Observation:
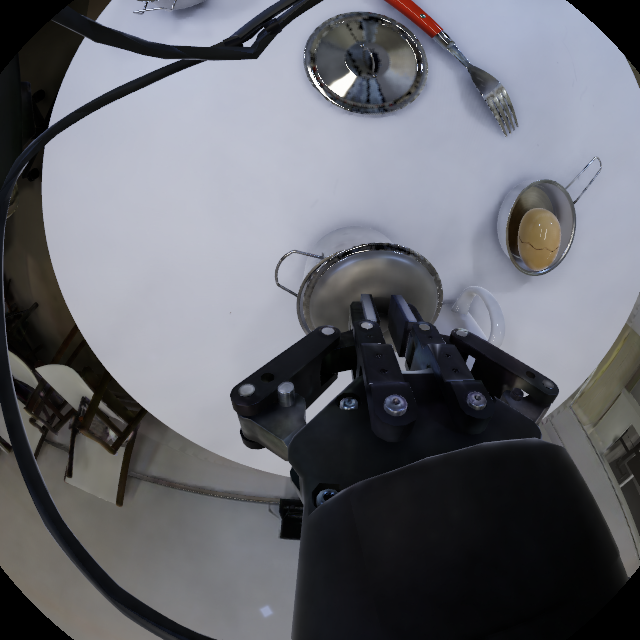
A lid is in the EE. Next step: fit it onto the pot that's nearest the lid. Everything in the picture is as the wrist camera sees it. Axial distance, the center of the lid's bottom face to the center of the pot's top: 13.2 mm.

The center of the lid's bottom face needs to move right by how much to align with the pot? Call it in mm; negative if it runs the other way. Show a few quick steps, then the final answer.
Leading end at (374, 308), pot at (361, 309)
Gap along the axis ≈ 13.2 mm
Pushed straight on, it lands at (371, 298)
Its miss has a component of 12.5 px right
Scale that way ≈ 1.39 px/mm
Offset = 12.5 / 1.39 = 9.0 mm
Final answer: -9.0

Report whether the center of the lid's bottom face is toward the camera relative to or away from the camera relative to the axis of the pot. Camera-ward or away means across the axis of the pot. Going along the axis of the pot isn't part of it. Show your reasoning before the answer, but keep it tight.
Leading end at (374, 308), pot at (361, 309)
Gap along the axis ≈ 13.2 mm
Pushed straight on, it lands at (371, 298)
Its miss has a component of 8.0 px toward the camera
Scale that way ≈ 1.19 px/mm
Offset = 8.0 / 1.19 = 6.7 mm
Final answer: Toward

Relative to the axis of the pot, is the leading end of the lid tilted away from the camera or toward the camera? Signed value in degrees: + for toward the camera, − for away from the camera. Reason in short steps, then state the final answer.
If it were straight, the lid would be seen about 32° from end-on
It's seen about 39° from end-on
Its tail end leans 39 - 32 = 7° away from the camera, so its leading end points toward the camera
Final answer: 7

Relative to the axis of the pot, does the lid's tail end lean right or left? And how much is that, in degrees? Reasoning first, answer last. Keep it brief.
Leading end at (374, 308)
10 mm back along its center line: (376, 317)
If it were straight, that would be at (377, 316)
The difference has a component of 0.6 px left
At about 1.55 px/mm, that's 0.6 / 1.55 = 0.4 mm
Its tail end leans asin(0.4 / 10) = 2° that way, so its leading end points right
Final answer: Left, 2 degrees

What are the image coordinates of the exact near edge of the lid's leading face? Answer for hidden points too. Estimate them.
(359, 244)

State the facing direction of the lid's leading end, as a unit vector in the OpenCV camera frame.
[0.03, -0.64, 0.76]

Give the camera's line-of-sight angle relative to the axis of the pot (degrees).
32 degrees
